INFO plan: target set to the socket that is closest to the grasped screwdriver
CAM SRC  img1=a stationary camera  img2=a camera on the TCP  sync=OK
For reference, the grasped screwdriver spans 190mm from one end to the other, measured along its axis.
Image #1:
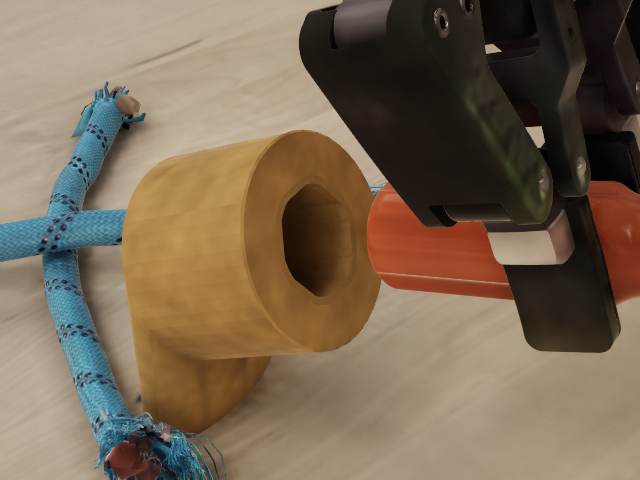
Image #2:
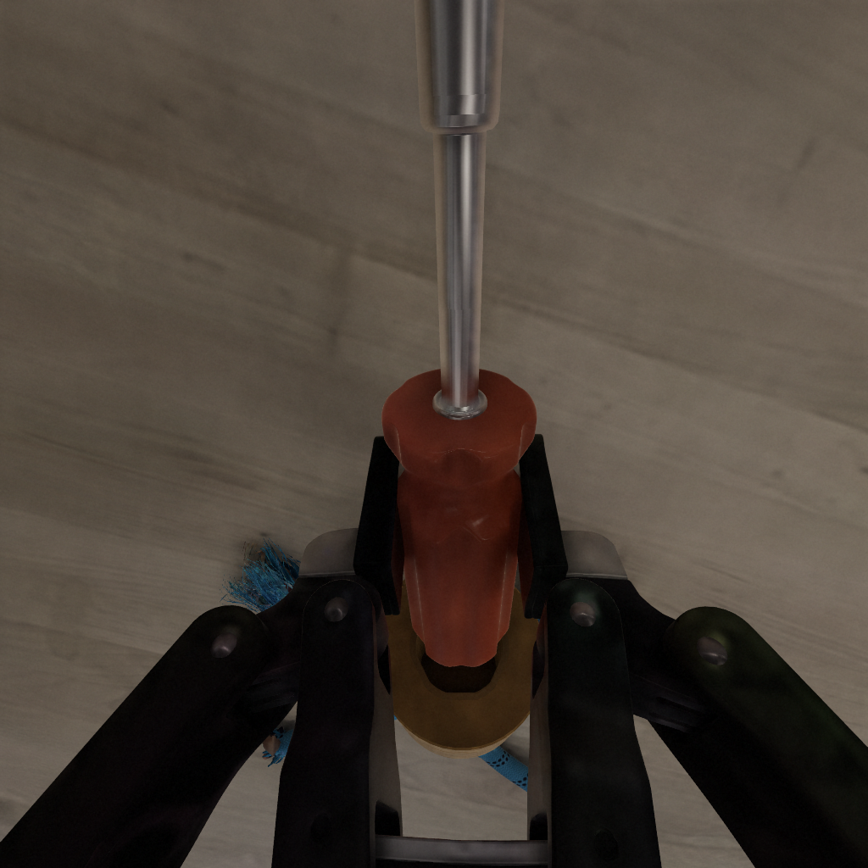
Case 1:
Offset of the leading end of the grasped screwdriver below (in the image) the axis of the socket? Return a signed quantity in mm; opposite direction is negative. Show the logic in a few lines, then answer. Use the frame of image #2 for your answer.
Leading end at (460, 624), socket at (459, 645)
Gap along the axis ≈ 23.6 mm
Pushed straight in, it lands at (459, 644)
Its miss has a component of 0.4 px toward the top of the picture
Scale that way ≈ 3.04 px/mm
Offset = 0.4 / 3.04 = 0.1 mm
Final answer: -0.1

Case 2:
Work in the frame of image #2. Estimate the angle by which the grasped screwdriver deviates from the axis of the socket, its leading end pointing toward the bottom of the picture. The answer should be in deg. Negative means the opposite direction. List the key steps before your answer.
Leading end at (460, 624)
50 mm back along its center line: (459, 521)
If it were straight, that would be at (463, 558)
The difference has a component of 39.4 px toward the top of the picture
At about 3.98 px/mm, that's 39.4 / 3.98 = 9.9 mm
Its back end leans asin(9.9 / 50) = 11° that way, so its leading end points toward the bottom of the picture
Final answer: 11
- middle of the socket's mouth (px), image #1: (318, 239)
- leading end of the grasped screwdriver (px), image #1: (388, 230)
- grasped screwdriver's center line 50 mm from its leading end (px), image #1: (571, 242)
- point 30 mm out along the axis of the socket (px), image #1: (408, 227)
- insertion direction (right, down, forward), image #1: [-0.77, 0.11, 0.63]
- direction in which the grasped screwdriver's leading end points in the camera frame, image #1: [-0.84, -0.06, 0.54]
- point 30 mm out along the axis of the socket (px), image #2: (460, 619)
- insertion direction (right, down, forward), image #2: [0.03, 0.63, 0.77]
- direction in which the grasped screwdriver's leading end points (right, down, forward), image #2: [0.04, 0.77, 0.63]
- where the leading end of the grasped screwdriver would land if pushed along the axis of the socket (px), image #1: (318, 240)
